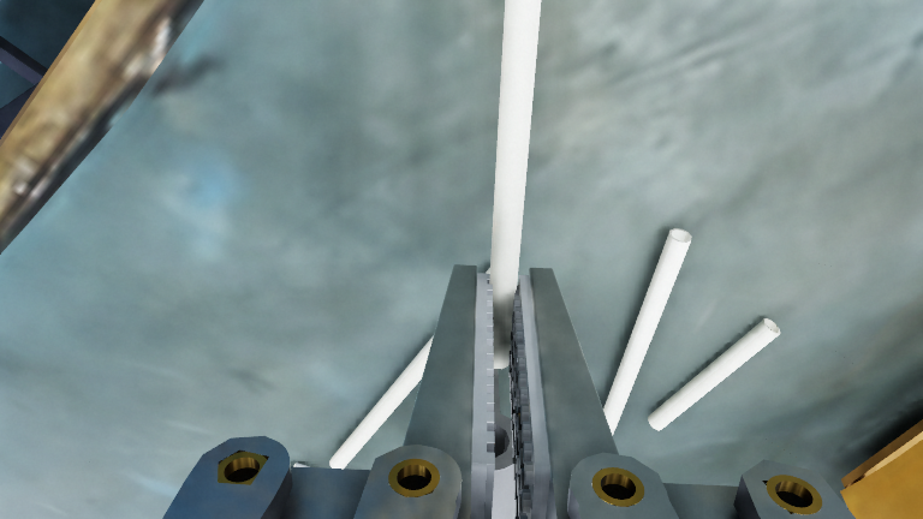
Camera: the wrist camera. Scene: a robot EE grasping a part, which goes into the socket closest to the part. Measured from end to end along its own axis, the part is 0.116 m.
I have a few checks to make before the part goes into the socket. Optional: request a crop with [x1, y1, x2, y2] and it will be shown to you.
[280, 159, 640, 519]
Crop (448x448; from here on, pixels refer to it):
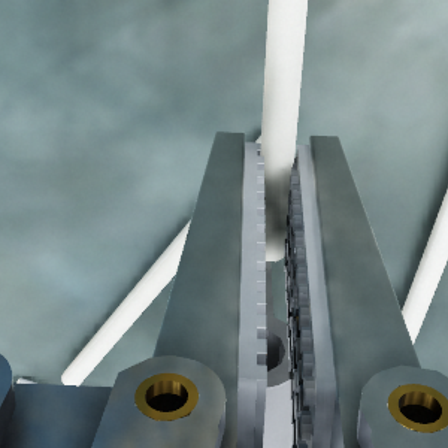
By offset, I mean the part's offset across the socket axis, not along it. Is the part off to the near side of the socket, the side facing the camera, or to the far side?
near
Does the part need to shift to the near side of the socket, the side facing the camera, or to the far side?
far
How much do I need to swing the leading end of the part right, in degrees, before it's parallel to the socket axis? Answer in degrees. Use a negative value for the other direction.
-1
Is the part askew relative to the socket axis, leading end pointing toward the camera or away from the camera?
toward
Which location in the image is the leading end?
[270, 250]
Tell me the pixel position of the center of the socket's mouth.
[260, 350]
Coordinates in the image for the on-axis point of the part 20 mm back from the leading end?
[277, 157]
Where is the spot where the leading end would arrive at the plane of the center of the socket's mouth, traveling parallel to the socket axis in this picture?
[261, 364]
